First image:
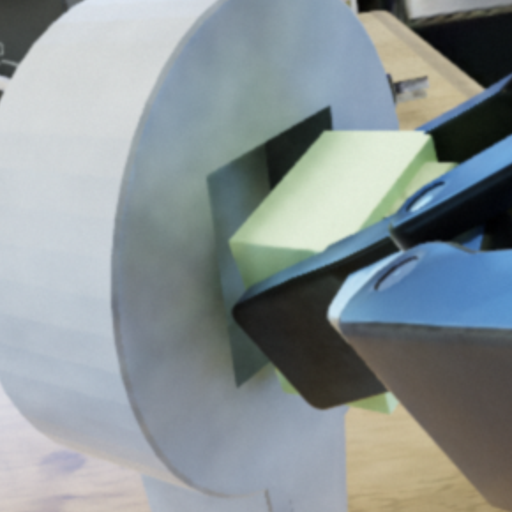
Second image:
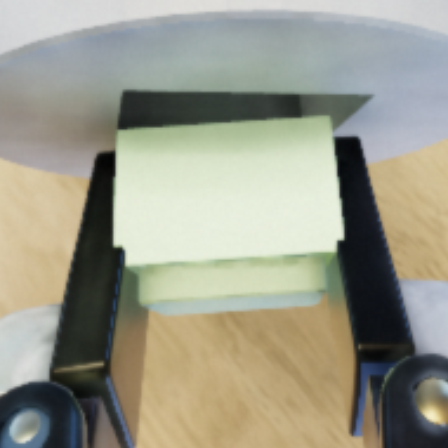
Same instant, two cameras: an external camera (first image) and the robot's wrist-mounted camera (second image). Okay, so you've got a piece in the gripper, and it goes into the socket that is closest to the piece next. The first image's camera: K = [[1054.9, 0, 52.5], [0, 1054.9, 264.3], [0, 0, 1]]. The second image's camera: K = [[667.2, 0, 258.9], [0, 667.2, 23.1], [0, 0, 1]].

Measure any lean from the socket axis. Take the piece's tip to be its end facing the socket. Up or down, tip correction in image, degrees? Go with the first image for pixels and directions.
Up 2°

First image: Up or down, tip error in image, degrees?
Down 2°

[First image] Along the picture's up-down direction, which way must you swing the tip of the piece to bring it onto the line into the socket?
Upward

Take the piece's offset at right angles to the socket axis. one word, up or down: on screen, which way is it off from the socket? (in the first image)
down

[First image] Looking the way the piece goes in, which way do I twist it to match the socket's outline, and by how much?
Clockwise, 14°

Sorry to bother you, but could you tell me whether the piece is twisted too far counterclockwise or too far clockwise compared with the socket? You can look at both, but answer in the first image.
Counterclockwise

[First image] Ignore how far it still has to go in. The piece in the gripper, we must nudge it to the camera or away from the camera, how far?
To the camera, 1.8 mm.
